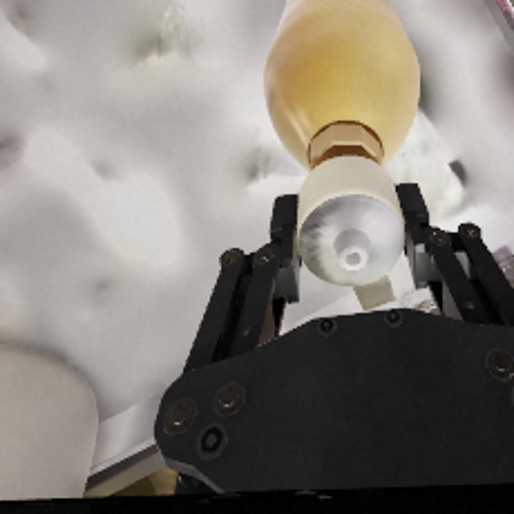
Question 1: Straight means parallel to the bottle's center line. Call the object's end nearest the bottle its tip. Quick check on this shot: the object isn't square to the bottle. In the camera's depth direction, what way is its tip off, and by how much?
Away from the camera, 5°
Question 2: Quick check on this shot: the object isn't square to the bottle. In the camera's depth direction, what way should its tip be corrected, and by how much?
Toward the camera, 5°
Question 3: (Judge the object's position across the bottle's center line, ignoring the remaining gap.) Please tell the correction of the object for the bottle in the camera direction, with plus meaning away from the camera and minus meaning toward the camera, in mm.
-1.9 mm
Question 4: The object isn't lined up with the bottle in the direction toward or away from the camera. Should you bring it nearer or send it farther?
Nearer
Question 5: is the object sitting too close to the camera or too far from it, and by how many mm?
too far from the camera, 1.9 mm
